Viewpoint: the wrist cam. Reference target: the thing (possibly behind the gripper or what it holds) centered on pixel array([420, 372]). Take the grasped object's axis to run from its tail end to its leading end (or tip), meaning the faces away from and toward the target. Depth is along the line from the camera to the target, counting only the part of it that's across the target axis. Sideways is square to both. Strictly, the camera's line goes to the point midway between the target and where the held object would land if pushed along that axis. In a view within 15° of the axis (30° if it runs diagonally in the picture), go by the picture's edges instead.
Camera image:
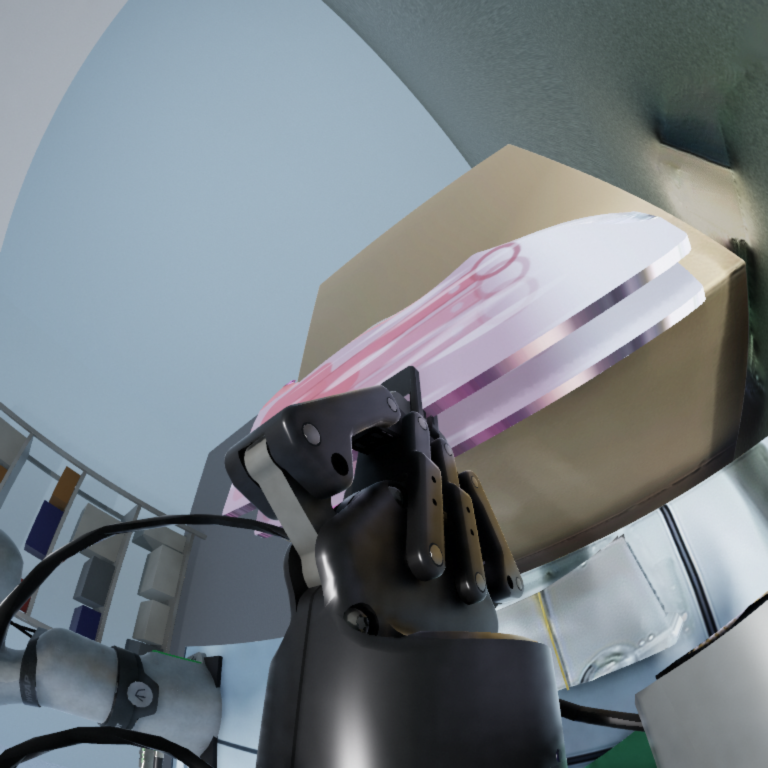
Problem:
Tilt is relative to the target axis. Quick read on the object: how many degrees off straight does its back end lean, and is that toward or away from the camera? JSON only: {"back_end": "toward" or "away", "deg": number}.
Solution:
{"back_end": "away", "deg": 4}
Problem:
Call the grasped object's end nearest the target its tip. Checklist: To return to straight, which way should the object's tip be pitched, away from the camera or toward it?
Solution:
The tip should be pitched 4° away from the camera.
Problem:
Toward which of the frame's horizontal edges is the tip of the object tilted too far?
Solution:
Toward the bottom edge
